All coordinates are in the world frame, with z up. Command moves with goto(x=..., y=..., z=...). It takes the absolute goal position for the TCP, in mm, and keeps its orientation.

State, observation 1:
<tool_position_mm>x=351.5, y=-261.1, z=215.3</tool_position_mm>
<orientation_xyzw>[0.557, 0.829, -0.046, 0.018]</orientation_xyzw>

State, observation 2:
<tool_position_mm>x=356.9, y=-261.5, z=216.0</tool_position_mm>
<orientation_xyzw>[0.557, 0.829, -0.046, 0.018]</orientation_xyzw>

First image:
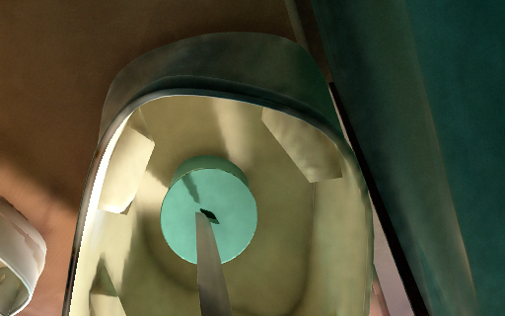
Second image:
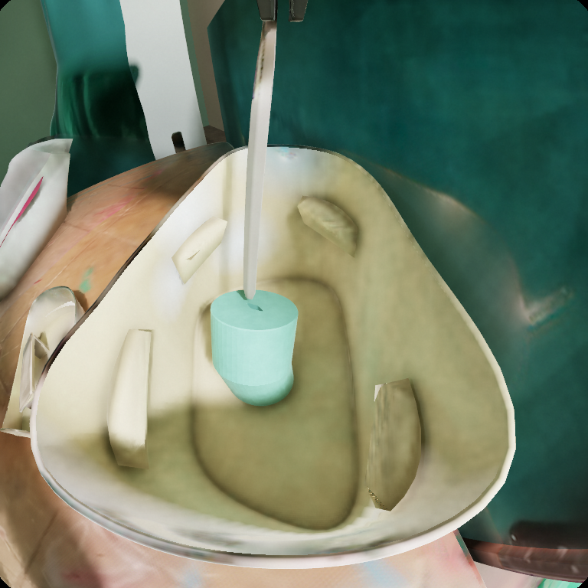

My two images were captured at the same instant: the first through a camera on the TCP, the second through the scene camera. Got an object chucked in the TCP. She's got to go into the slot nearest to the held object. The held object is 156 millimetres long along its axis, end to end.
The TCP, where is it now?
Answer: x=356.9, y=-261.5, z=216.0
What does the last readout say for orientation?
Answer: [0.557, 0.829, -0.046, 0.018]
